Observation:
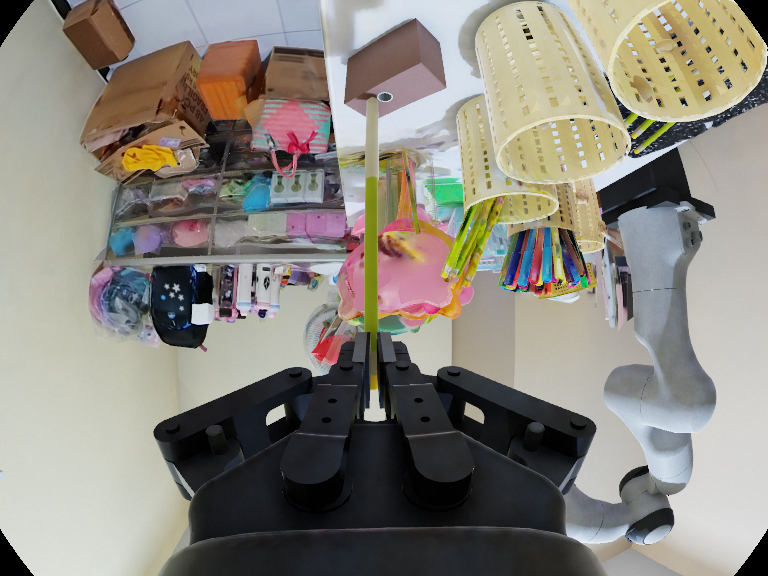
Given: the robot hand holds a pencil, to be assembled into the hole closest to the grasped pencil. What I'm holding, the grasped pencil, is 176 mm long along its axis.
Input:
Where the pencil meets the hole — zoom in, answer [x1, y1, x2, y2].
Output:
[310, 60, 410, 160]
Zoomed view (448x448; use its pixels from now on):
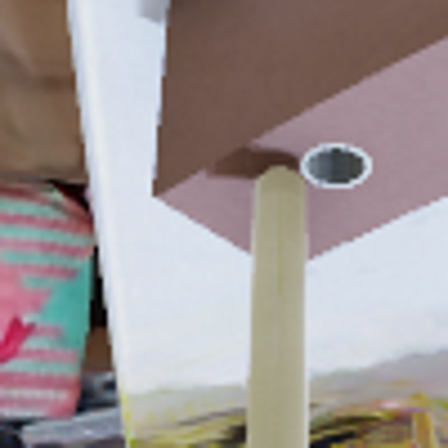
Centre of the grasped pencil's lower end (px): (280, 178)
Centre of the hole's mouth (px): (336, 166)
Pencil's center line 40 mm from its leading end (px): (277, 389)
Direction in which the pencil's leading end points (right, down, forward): [-0.01, -0.99, 0.17]
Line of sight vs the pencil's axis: 46°
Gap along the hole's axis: 3 mm
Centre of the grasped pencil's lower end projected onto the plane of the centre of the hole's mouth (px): (280, 164)

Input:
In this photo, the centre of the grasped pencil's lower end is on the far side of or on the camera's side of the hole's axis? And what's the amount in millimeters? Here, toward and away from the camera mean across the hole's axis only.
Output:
0 mm

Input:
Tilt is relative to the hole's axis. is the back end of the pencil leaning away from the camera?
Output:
no

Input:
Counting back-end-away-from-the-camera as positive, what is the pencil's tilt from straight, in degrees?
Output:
-4 degrees
